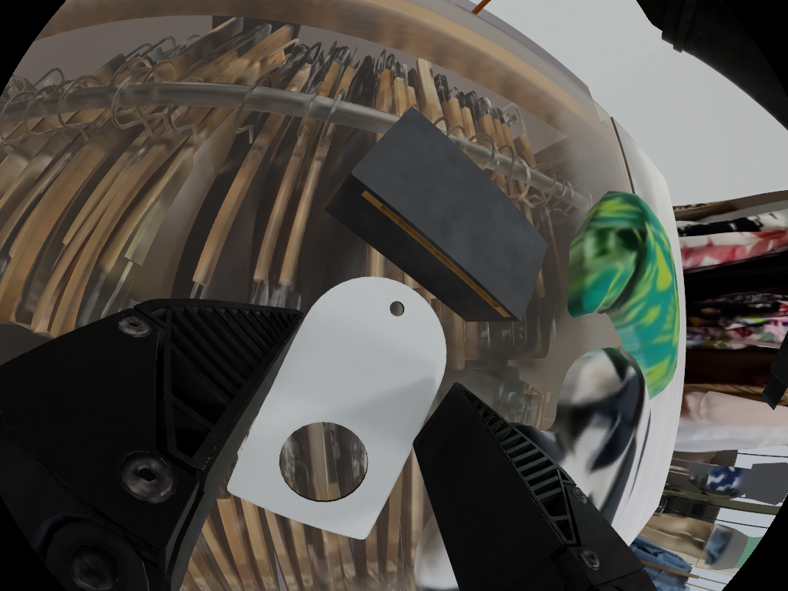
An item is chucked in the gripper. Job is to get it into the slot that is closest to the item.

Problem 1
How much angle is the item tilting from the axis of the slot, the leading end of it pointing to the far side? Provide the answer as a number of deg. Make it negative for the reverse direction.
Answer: -1
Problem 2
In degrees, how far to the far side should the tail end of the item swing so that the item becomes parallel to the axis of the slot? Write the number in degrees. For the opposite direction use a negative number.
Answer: -1
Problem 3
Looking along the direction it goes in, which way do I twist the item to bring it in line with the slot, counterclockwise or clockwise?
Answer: Twist it 9° clockwise.
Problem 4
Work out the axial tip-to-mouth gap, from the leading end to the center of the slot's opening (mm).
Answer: 8.5 mm
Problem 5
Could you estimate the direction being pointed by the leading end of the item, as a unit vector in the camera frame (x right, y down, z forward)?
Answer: [0.41, -0.86, 0.30]
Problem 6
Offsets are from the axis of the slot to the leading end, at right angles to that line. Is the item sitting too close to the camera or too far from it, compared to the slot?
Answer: Too far
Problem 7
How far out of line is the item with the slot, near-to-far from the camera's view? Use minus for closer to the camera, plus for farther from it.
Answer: +13.7 mm
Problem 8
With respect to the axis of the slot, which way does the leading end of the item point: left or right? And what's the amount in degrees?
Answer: Left, 5 degrees
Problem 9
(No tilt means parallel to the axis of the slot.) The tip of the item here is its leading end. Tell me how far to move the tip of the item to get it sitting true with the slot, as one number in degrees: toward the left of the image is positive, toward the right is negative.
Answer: -5°
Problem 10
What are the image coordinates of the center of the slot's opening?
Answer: [445, 260]
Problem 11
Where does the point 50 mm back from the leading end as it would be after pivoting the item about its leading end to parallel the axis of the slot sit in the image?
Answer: [330, 417]
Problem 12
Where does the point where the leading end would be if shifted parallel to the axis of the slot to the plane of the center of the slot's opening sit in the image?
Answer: [418, 266]
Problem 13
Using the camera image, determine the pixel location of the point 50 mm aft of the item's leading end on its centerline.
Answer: [342, 423]
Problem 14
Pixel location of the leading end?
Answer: [406, 286]
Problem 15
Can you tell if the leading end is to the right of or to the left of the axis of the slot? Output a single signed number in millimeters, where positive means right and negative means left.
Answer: -6.7
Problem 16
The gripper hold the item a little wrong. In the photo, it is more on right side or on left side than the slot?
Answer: Left side
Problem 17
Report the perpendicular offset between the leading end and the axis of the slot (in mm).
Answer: 15.2 mm
